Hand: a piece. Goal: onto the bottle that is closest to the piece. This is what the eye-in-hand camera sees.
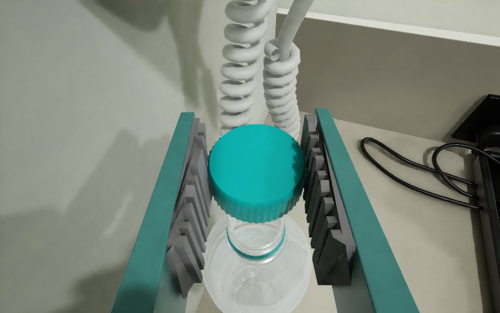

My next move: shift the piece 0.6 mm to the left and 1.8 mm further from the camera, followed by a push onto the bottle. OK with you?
Yes. It's already straight, so go ahead.
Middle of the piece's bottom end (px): [256, 179]
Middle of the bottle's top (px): [255, 220]
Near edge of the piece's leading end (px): [257, 223]
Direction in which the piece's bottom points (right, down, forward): [0.02, 0.57, 0.82]
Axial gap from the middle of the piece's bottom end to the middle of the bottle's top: 42.3 mm
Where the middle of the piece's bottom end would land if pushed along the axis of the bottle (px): [256, 223]
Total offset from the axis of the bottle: 1.8 mm
